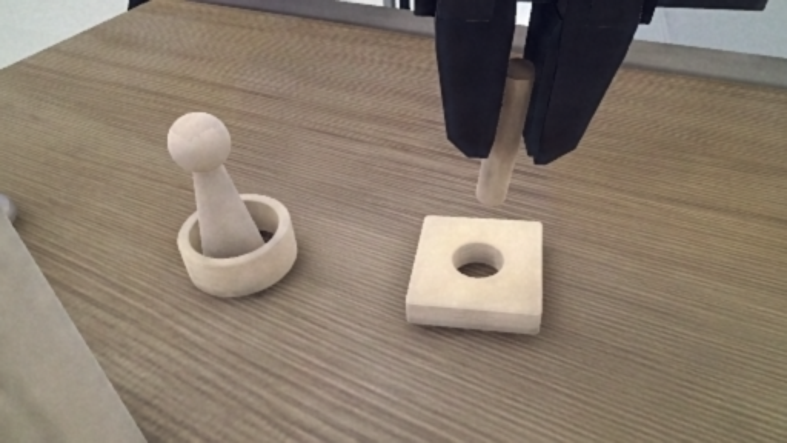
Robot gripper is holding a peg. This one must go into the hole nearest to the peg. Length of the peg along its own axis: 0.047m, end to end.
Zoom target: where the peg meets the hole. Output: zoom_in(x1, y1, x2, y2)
zoom_in(310, 70, 630, 390)
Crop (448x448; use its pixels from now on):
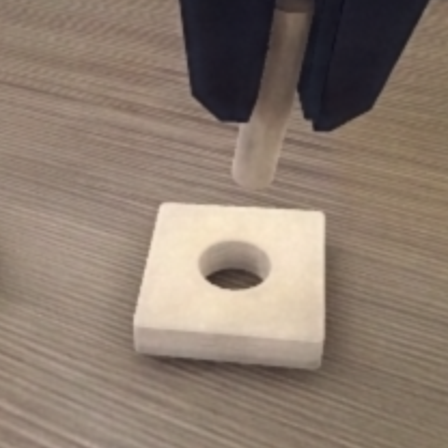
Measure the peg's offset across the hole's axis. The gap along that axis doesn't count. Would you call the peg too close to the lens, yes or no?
Yes
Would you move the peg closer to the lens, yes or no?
No
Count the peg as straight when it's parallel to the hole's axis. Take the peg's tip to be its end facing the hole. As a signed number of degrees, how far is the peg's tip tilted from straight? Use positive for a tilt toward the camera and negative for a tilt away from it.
-11°
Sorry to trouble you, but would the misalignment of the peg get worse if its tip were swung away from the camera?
Yes
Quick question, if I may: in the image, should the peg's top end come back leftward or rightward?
It should come back 7° leftward.
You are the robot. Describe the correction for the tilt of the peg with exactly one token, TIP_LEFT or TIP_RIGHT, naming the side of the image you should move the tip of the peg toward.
TIP_RIGHT
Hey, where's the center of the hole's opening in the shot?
(234, 263)
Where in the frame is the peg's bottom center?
(252, 175)
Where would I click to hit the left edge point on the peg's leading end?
(231, 173)
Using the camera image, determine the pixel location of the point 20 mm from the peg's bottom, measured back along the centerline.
(267, 108)
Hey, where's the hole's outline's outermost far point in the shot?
(235, 239)
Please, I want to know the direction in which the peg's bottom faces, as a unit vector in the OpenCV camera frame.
[-0.02, 0.62, 0.78]
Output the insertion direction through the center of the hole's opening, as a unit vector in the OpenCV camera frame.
[0.07, 0.77, 0.64]
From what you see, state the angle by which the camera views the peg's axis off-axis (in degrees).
42
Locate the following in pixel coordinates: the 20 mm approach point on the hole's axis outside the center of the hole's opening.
(236, 199)
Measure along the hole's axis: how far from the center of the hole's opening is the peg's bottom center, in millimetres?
32.2 mm
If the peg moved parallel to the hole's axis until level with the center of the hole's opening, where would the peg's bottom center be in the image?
(246, 282)
